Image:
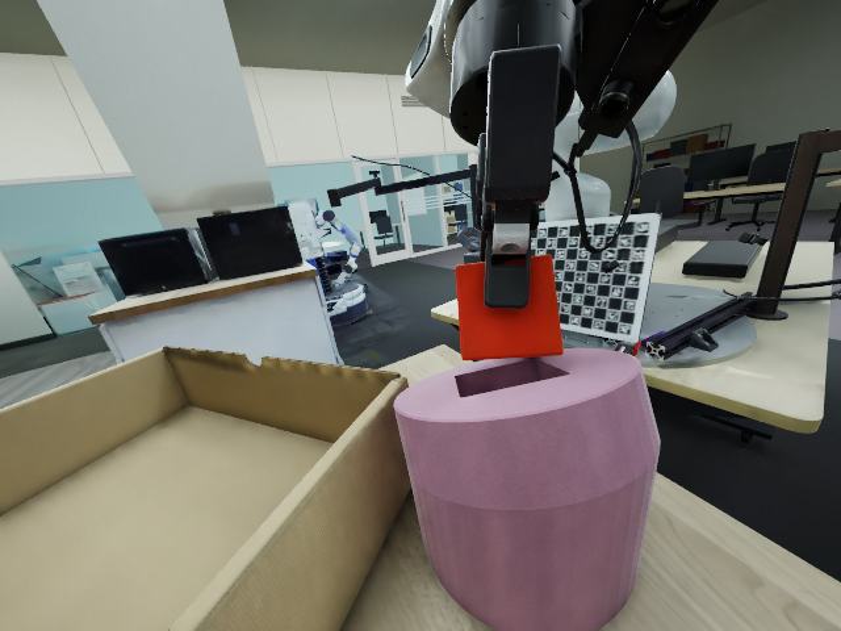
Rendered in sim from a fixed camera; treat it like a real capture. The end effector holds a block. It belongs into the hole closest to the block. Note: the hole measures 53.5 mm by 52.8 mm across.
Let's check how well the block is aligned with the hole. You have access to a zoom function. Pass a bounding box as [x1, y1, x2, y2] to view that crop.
[380, 250, 610, 480]
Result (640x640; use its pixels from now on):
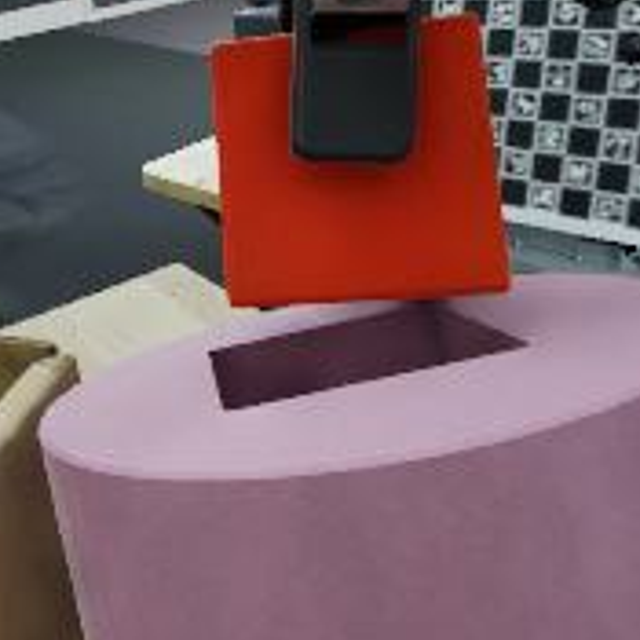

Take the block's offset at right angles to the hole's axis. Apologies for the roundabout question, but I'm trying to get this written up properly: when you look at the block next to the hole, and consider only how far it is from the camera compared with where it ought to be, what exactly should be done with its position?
Move it closer to the camera

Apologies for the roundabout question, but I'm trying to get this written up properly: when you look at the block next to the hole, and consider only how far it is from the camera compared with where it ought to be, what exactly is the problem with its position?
It's too far from the camera

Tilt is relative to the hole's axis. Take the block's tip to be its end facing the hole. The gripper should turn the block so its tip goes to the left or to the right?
So the tip goes to the right.

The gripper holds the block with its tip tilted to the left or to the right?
The tip is tilted to the left.

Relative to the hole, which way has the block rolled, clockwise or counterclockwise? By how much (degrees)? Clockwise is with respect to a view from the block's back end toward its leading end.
7 degrees clockwise

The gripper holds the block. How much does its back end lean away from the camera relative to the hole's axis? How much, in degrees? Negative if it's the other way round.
7

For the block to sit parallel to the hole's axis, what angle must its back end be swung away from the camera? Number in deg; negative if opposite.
-7

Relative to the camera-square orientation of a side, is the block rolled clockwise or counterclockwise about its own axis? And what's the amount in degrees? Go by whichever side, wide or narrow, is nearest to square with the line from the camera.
5 degrees counterclockwise

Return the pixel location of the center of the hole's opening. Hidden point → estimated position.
x=342, y=348

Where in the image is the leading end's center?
x=354, y=297

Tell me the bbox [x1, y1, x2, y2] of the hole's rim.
[208, 301, 534, 413]

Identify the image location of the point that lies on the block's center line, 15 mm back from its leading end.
x=347, y=227

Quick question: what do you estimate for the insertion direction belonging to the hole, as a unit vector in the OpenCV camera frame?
[0.23, 0.97, -0.03]

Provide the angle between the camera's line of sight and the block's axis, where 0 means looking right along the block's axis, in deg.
88

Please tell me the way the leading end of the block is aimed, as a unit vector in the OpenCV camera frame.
[0.07, 0.99, -0.12]

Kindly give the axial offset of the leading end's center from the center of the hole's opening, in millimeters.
8

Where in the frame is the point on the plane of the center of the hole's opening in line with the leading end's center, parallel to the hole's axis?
x=362, y=331

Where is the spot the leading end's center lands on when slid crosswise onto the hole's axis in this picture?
x=334, y=311
